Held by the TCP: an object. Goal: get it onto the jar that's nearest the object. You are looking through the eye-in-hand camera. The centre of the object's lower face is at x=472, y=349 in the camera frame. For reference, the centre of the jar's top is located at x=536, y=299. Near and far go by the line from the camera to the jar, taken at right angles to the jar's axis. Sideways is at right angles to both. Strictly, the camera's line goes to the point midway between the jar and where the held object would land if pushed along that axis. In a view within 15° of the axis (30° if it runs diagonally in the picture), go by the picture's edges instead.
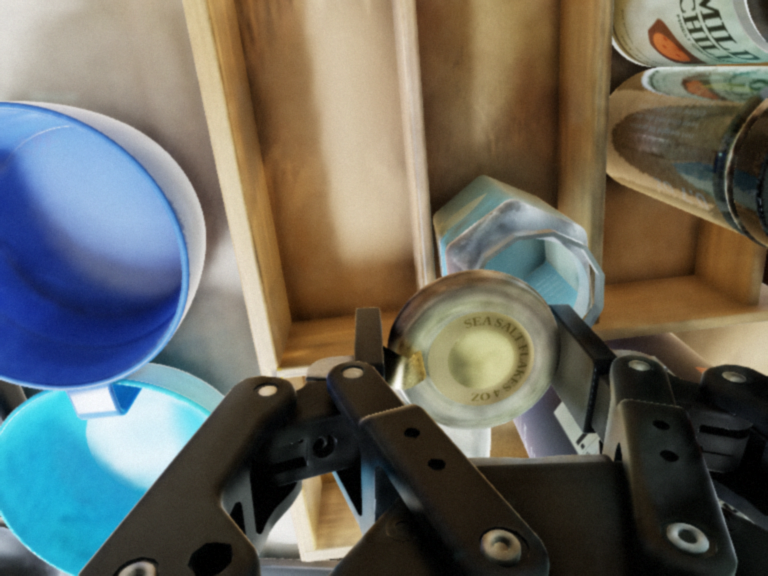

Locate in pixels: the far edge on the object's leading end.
x=510, y=408

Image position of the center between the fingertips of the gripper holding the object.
x=458, y=330

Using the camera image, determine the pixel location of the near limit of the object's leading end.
x=429, y=282

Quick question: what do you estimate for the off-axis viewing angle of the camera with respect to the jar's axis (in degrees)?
28°

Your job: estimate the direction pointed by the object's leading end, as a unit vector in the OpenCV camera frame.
[-0.05, -0.37, 0.93]

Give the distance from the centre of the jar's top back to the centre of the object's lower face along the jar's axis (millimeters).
14.8 mm

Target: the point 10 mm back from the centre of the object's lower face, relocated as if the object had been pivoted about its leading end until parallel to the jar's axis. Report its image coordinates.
x=479, y=365

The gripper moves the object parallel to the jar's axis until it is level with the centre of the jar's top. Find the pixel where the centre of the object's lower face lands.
x=462, y=327

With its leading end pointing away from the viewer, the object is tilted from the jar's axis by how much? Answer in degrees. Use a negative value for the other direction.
-1

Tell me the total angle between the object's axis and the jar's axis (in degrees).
1°
